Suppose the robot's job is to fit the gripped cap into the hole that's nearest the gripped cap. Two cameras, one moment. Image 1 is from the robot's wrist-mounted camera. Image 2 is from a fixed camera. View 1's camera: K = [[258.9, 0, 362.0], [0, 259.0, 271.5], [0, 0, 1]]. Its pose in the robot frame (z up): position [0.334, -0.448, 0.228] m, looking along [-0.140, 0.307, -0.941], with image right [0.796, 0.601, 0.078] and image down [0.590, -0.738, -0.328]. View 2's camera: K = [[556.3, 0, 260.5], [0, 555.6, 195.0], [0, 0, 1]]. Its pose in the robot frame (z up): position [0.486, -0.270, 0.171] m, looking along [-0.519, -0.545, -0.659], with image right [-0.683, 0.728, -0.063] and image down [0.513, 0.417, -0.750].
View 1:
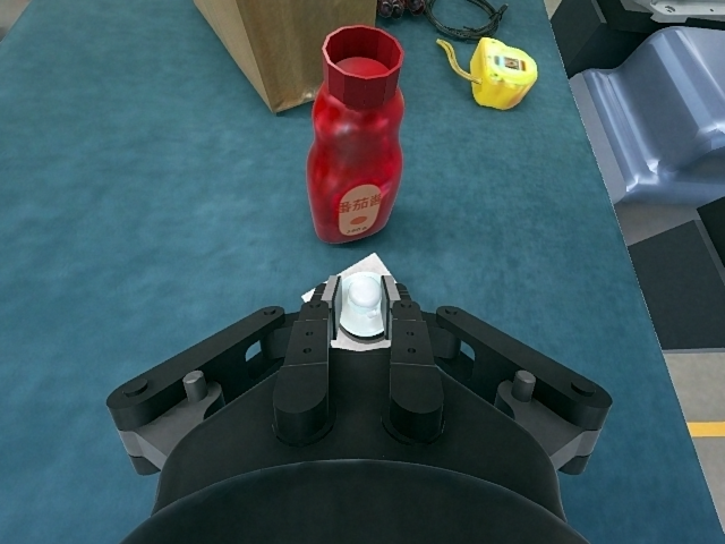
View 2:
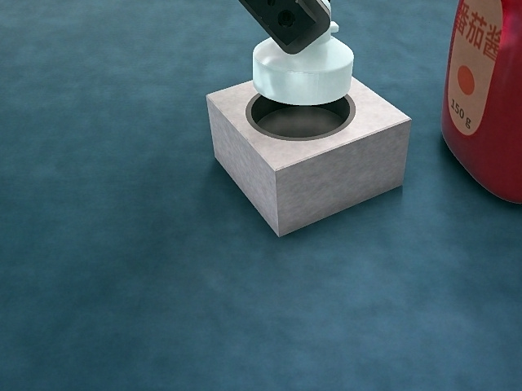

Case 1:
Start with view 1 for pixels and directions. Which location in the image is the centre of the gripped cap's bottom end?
(365, 306)
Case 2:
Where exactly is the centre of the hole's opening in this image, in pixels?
(367, 310)
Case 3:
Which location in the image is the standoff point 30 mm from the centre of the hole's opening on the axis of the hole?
(371, 301)
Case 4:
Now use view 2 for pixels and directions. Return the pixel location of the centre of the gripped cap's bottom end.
(301, 84)
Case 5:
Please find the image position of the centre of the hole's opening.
(300, 108)
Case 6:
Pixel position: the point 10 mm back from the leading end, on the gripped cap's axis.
(302, 62)
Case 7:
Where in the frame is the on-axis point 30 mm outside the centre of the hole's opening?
(299, 46)
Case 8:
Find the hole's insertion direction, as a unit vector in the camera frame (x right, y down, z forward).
[0.06, 0.75, 0.66]
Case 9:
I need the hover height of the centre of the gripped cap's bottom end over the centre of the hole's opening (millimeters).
11
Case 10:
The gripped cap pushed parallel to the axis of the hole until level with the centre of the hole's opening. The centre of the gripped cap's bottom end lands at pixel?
(301, 106)
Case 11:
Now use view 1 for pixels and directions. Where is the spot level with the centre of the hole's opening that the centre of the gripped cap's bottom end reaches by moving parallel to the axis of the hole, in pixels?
(364, 309)
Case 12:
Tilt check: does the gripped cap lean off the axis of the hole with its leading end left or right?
right
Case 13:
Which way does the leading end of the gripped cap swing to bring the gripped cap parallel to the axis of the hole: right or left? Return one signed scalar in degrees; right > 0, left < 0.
-6
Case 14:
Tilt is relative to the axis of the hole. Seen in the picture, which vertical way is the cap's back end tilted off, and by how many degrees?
Up, 3°
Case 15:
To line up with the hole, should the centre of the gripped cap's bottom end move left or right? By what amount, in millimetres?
2 mm right
